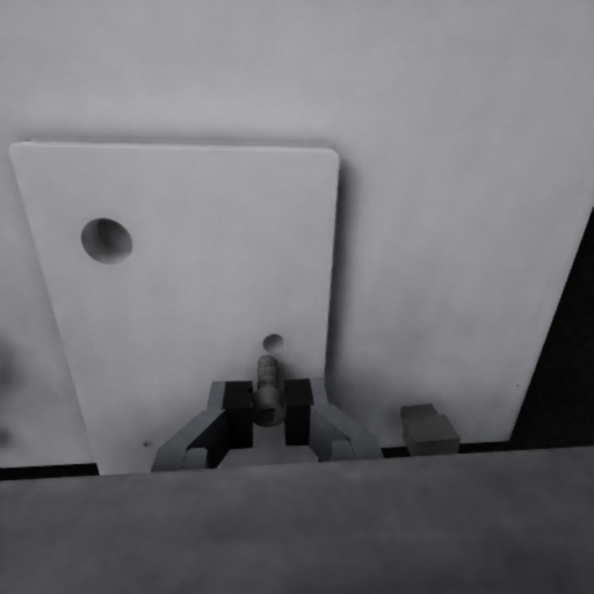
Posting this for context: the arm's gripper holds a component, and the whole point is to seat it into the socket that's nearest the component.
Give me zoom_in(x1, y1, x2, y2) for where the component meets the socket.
zoom_in(220, 300, 340, 420)
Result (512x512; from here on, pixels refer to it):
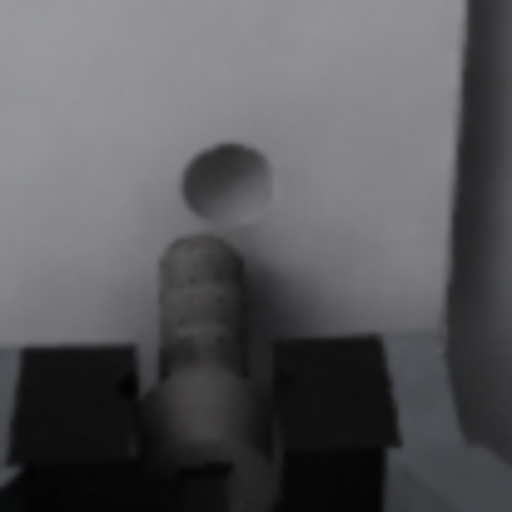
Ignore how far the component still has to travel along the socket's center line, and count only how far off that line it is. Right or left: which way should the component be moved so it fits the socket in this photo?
right
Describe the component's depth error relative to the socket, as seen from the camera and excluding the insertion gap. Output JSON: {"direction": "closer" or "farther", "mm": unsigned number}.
{"direction": "farther", "mm": 7.6}
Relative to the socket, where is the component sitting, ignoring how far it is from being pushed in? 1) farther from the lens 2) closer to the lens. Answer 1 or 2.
1
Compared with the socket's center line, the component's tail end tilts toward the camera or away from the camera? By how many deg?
away, 6 degrees
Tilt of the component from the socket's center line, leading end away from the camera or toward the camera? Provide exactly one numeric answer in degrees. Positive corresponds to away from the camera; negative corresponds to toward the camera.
-6
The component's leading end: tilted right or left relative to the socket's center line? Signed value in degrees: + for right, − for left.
1
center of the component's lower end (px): (202, 264)
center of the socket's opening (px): (229, 186)
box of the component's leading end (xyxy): [159, 231, 244, 295]
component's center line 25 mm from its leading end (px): (205, 461)
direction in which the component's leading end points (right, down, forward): [-0.08, -0.52, 0.85]
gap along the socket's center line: 1.8 mm
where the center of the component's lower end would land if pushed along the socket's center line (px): (201, 253)
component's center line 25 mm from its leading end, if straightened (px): (207, 437)
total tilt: 6 degrees
